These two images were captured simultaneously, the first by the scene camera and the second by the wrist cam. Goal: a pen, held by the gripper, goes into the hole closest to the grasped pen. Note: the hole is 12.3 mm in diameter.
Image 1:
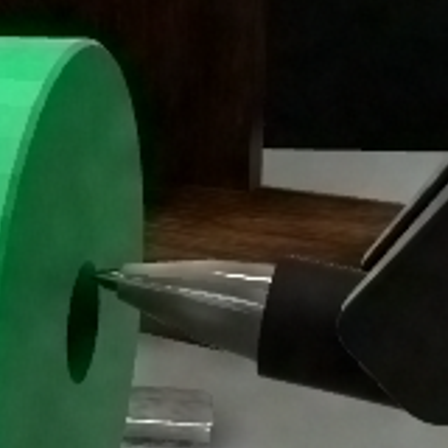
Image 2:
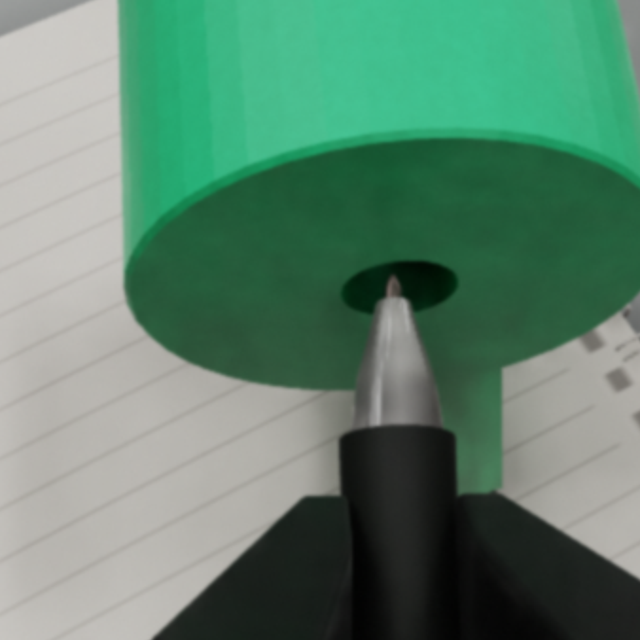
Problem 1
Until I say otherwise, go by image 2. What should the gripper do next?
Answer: Tilt the pen's tail end 5 degrees right and 5 degrees to the near side, pivoting on its leading end. Shift the pen 0.05 cm right and 0.54 cm to the far side. Then push it straight in.
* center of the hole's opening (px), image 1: [83, 322]
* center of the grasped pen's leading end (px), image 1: [92, 275]
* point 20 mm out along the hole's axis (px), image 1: [298, 348]
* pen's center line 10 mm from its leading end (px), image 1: [195, 298]
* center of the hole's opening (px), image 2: [399, 289]
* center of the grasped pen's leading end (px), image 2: [392, 275]
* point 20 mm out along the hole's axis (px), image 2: [422, 472]
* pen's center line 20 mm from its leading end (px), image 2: [398, 473]
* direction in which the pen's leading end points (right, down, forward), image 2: [-0.03, -0.95, 0.31]
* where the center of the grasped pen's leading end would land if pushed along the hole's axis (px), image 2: [391, 265]
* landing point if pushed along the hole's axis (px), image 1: [80, 274]
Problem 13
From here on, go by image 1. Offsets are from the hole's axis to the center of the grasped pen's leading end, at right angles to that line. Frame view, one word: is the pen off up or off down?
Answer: up
